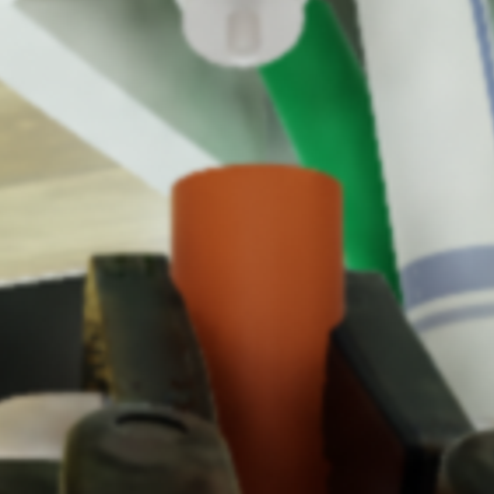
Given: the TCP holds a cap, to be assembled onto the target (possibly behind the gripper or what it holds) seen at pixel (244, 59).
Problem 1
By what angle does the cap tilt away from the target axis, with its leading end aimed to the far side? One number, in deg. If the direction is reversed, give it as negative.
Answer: -21
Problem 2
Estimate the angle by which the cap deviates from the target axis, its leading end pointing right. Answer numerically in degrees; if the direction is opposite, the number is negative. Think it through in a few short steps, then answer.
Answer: Leading end at [255, 187]
20 mm back along its center line: [257, 398]
If it were straight, that would be at [268, 370]
The difference has a component of 13.2 px left
At about 11.43 px/mm, that's 13.2 / 11.43 = 1.2 mm
Its rear end leans asin(1.2 / 20) = 3° that way, so its leading end points right
Answer: 3
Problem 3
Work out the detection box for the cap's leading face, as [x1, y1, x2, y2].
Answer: [170, 162, 342, 210]
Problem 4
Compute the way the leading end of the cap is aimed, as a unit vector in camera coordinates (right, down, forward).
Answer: [0.04, -0.97, 0.26]
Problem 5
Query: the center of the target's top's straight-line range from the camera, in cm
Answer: 17.6 cm
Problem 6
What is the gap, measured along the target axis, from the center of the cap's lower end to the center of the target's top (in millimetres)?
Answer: 15.8 mm
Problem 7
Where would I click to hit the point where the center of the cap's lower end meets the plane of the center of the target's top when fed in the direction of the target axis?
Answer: [246, 60]
